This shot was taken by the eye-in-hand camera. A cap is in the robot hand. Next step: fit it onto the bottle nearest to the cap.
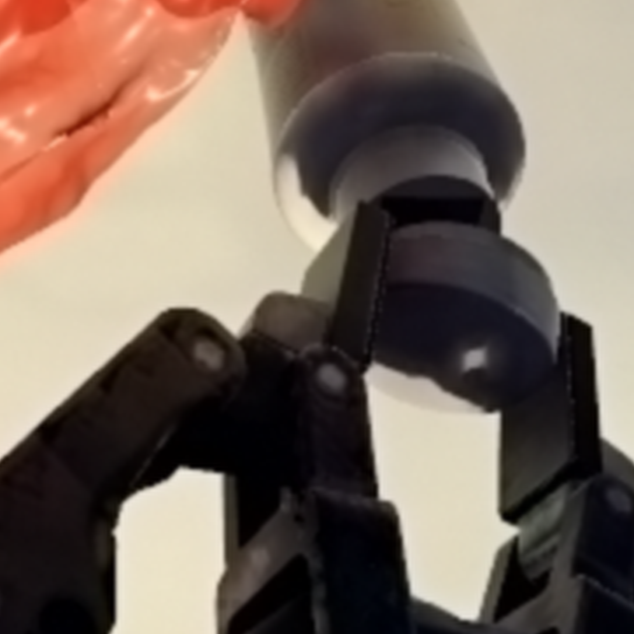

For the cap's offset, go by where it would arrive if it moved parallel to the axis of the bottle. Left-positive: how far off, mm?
-2.7 mm
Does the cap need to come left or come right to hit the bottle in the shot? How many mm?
Left, 2.7 mm
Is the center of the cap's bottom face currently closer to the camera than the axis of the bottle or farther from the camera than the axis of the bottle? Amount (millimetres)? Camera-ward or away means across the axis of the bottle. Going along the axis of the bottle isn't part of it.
farther, 0.9 mm
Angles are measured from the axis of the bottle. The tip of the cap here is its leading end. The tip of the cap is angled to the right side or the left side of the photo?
It is angled to the right side.
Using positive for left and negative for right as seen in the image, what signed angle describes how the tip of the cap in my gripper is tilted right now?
-25°
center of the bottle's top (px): (424, 239)
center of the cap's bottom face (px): (457, 288)
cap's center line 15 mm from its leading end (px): (444, 352)
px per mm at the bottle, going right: 5.0
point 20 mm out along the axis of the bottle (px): (449, 310)
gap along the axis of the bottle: 14.8 mm
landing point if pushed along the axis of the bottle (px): (439, 237)
